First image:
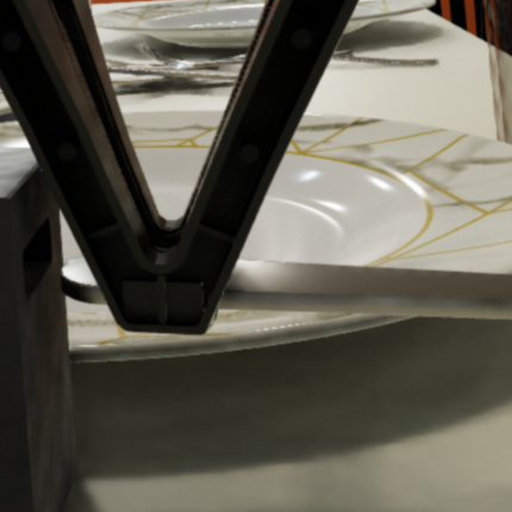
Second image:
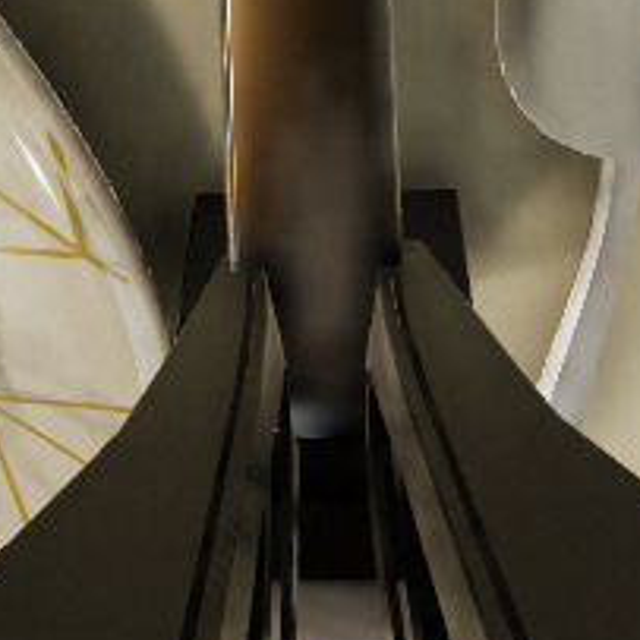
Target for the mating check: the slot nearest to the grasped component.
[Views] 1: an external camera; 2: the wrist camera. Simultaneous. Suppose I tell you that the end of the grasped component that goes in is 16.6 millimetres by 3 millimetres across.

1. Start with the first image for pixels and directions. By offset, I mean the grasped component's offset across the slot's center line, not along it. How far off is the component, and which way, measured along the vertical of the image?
3.1 mm toward the bottom
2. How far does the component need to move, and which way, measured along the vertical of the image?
3.1 mm toward the top
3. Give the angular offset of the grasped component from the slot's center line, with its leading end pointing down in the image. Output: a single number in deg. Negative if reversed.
-3
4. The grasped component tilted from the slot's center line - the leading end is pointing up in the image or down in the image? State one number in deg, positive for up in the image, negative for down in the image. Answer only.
+3
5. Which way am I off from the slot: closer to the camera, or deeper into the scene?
Deeper into the scene.
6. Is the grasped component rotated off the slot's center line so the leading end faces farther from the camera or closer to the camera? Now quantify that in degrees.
Closer, 1°
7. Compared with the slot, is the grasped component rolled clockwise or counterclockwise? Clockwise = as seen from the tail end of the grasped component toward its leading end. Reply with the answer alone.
Counterclockwise
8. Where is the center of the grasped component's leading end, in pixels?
[61, 276]
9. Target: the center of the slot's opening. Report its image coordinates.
[38, 256]
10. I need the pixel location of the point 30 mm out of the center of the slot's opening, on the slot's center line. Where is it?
[231, 254]
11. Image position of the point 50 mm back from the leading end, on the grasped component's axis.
[388, 289]
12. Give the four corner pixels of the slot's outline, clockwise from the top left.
[49, 213], [52, 261], [25, 304], [21, 251]
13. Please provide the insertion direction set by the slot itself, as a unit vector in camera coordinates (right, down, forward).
[-0.98, 0.03, 0.20]
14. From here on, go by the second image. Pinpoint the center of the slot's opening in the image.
[342, 472]
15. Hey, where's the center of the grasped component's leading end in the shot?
[324, 428]
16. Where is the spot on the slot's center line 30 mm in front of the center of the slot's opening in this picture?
[336, 291]
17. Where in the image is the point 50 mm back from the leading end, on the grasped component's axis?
[303, 29]
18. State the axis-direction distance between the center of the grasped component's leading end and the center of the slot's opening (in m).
0.0031 m
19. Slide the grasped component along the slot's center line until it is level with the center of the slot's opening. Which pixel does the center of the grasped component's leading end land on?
[325, 444]
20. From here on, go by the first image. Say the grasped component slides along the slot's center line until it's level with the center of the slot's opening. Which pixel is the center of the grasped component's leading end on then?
[42, 276]
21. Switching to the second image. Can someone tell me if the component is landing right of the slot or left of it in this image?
It's landing left of it.
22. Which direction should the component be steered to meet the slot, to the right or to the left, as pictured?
It should be steered to the right.
